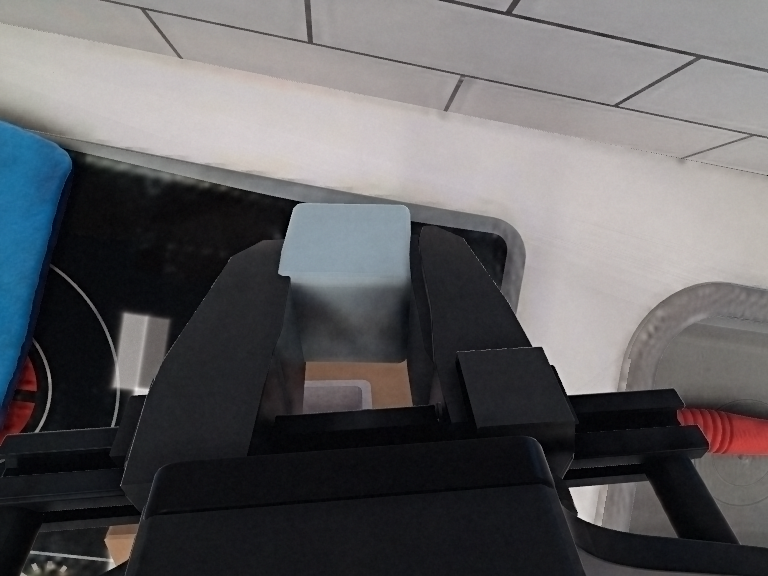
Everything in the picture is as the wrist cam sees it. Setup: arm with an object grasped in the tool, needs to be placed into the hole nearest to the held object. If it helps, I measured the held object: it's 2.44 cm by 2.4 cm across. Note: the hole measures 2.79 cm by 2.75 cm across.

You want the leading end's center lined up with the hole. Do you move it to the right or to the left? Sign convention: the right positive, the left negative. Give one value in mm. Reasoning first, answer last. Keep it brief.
Leading end at (352, 322), hole at (309, 424)
Gap along the axis ≈ 31.4 mm
Pushed straight in, it lands at (351, 421)
Its miss has a component of 42.2 px to the right
Scale that way ≈ 3.93 px/mm
Offset = 42.2 / 3.93 = 10.7 mm
So: -10.7

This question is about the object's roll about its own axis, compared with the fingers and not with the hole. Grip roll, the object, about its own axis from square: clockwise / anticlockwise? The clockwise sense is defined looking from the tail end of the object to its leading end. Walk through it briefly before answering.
Across its leading end, its midline runs from (298, 321) to (406, 323)
Square in the fingers, that would run from (298, 326) to (405, 319)
So it's rolled about 6° clockwise
So: clockwise

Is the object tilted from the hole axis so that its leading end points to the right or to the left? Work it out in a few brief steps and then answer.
Leading end at (352, 322)
20 mm back along its center line: (348, 254)
If it were straight, that would be at (353, 242)
The difference has a component of 6.4 px to the left
At about 5.03 px/mm, that's 6.4 / 5.03 = 1.3 mm
Its tail end leans asin(1.3 / 20) = 4° that way, so its leading end points to the right
So: right

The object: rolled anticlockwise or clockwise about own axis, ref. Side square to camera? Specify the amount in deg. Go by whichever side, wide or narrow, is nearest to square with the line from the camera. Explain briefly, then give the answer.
Across its leading end, its midline runs from (298, 321) to (406, 323)
Square to the camera, that would run from (298, 326) to (405, 319)
So it's rolled about 7° clockwise
So: 7° clockwise

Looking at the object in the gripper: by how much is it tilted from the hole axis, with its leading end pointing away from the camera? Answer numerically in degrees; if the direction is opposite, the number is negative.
12

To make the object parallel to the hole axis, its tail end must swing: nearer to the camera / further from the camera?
further

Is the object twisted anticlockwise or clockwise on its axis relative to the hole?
clockwise

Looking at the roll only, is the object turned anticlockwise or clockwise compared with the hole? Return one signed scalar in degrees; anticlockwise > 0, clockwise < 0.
-5

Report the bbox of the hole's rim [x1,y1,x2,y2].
[244, 385, 366, 472]

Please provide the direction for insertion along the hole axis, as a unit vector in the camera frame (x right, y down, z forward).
[-0.04, 0.85, 0.52]

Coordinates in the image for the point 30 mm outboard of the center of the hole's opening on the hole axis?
(304, 329)

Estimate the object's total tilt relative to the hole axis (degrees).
13
